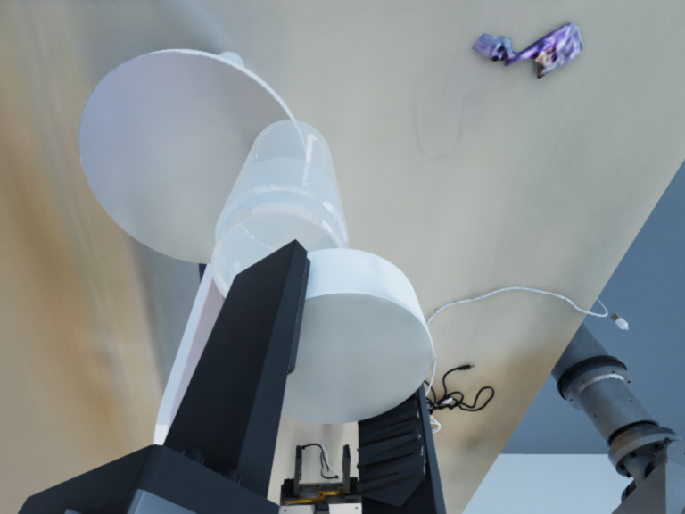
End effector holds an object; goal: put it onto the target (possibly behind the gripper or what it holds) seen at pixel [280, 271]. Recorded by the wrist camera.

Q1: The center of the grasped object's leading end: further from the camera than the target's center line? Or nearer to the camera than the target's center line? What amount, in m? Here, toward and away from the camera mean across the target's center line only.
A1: 0.0002 m further

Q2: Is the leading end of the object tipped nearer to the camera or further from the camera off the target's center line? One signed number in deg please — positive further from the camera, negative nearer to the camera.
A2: 1
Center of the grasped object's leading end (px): [335, 318]
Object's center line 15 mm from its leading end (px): [337, 344]
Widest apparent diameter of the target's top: 135 px
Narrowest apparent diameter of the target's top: 109 px
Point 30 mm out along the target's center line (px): [275, 313]
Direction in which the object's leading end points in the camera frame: [-0.08, -0.54, 0.84]
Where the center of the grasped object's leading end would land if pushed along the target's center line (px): [331, 272]
